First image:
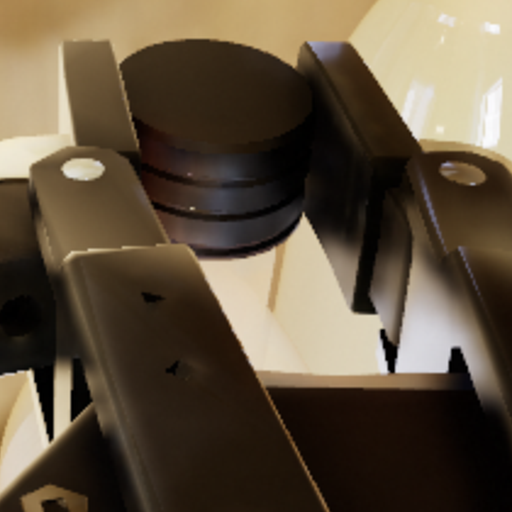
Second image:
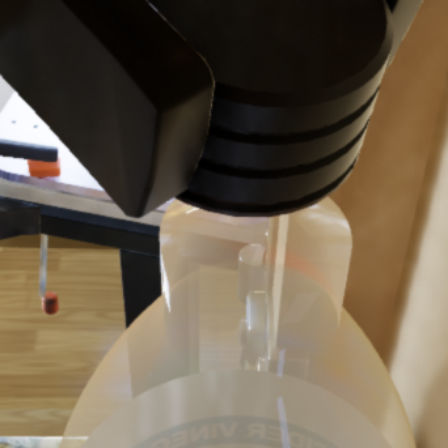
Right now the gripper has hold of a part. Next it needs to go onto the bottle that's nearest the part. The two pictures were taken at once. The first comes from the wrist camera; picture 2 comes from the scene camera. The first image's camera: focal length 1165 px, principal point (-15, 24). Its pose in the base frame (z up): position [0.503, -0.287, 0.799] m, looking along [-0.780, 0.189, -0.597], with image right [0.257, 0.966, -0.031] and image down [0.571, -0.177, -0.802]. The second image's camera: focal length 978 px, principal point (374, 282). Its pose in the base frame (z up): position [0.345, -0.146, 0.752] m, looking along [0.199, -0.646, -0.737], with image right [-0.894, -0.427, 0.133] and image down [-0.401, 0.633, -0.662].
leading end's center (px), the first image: (200, 195)
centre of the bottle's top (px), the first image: (195, 241)
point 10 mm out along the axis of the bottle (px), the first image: (200, 196)
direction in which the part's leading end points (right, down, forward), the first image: [0.00, 0.88, 0.48]
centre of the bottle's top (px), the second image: (257, 234)
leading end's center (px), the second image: (240, 122)
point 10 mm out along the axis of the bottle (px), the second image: (260, 178)
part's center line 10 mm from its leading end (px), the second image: (250, 61)
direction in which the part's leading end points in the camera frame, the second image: [-0.22, 0.57, 0.79]
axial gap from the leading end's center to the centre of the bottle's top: 15.1 mm
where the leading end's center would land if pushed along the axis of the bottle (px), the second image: (237, 211)
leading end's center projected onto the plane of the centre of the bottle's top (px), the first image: (192, 264)

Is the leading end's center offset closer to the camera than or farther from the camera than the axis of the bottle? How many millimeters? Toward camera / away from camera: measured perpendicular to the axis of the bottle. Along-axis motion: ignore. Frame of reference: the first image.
5.0 mm closer

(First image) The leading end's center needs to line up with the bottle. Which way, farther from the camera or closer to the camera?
farther

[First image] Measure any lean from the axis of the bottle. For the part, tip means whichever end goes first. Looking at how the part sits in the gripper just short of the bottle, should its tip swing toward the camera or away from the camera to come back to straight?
Its tip should swing 8° away from the camera.

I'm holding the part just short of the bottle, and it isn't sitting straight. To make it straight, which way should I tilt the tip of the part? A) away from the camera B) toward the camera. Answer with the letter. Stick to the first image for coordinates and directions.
A
